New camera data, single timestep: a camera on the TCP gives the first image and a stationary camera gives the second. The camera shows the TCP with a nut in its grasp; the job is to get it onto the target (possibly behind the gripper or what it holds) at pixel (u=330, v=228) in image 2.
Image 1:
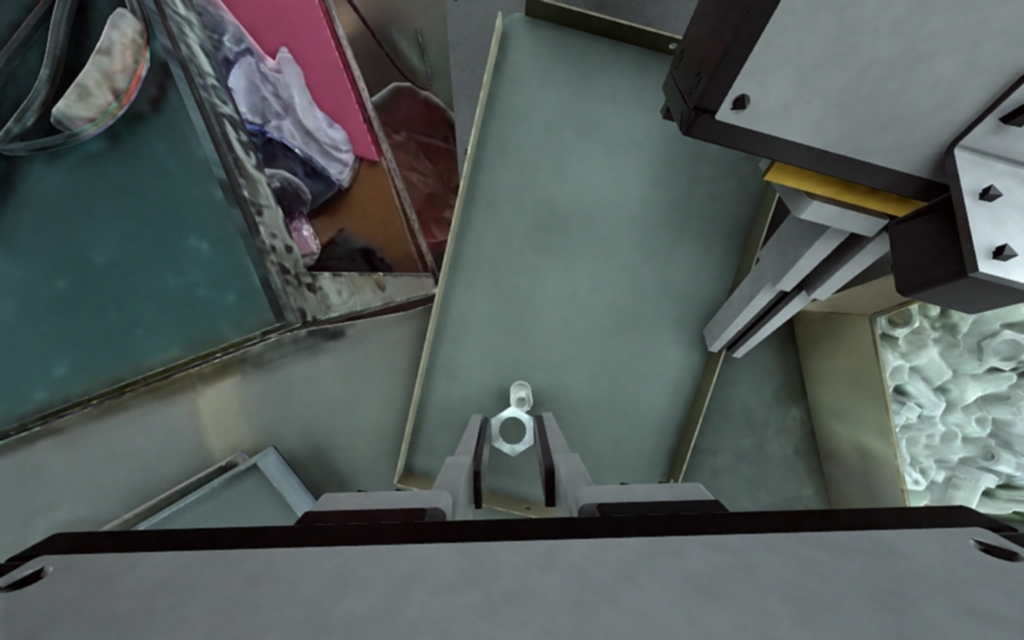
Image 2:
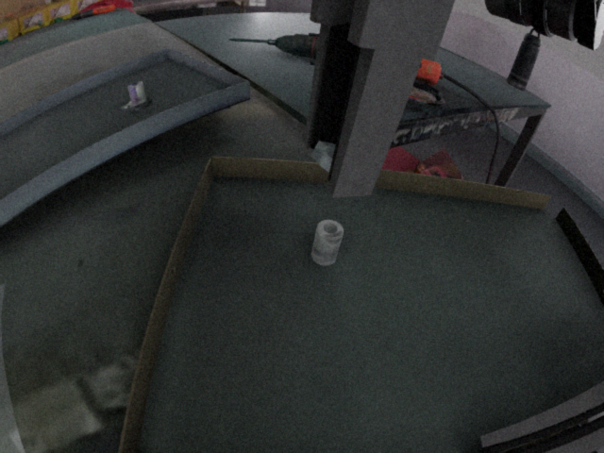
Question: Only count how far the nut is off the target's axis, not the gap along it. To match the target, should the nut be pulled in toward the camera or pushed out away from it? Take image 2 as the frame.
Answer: Pulled in
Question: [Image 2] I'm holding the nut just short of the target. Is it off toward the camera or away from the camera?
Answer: It's off away from the camera.
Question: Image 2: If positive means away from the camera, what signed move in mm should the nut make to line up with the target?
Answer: -3 mm
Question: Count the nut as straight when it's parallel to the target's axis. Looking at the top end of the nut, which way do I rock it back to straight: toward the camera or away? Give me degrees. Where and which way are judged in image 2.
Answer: Toward the camera, 9.5°
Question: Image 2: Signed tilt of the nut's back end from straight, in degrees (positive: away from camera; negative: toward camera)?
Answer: +9.5°
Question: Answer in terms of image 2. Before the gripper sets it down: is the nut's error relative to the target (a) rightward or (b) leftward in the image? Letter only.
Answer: b
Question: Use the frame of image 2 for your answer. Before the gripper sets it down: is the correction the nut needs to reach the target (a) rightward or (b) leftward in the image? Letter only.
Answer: a
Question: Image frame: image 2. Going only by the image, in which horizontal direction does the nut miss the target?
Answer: Leftward
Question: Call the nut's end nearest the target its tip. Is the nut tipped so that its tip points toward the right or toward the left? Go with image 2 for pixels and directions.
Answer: Its tip points toward the left.
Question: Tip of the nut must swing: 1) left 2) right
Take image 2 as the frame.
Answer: 2
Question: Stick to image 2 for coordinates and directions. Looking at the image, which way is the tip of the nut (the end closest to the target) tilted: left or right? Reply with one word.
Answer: left
